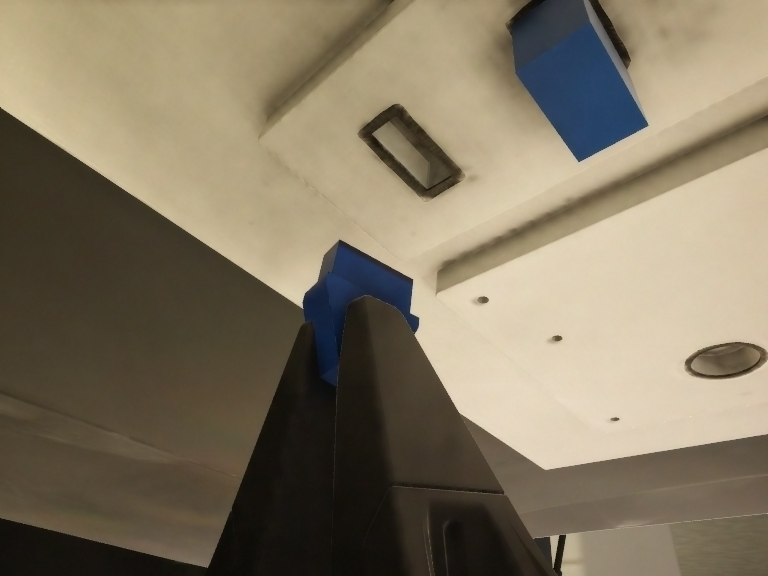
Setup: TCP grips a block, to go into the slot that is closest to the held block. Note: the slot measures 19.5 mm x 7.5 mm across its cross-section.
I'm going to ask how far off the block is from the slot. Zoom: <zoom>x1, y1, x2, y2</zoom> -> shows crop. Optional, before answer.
<zoom>210, 0, 530, 320</zoom>
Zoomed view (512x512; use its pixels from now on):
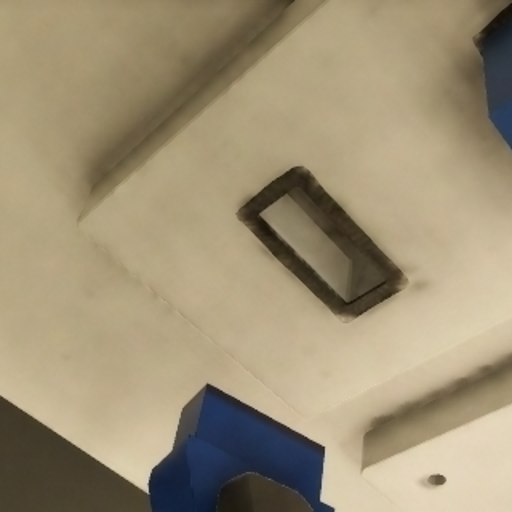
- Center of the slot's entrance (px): (324, 249)
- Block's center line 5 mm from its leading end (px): (249, 458)
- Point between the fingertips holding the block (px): (226, 505)
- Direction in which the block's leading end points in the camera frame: [0.11, -0.79, 0.61]
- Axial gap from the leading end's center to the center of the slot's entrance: 23.3 mm
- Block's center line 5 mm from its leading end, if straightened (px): (249, 457)
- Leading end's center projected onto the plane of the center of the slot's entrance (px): (275, 310)

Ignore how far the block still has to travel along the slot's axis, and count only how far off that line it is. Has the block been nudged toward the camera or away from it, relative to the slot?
Away from it

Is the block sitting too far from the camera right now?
Yes

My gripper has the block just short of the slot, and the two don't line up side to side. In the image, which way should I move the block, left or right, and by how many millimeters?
Right, 5.5 mm

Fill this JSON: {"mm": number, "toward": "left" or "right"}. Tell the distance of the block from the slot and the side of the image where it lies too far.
{"mm": 5.5, "toward": "left"}

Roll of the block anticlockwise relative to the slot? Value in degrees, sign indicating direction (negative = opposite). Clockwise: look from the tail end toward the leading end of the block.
12

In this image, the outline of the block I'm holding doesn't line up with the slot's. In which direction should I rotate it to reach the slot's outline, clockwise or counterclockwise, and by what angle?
Clockwise, 12°.

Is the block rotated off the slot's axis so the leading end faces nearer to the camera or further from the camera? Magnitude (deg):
1 deg nearer
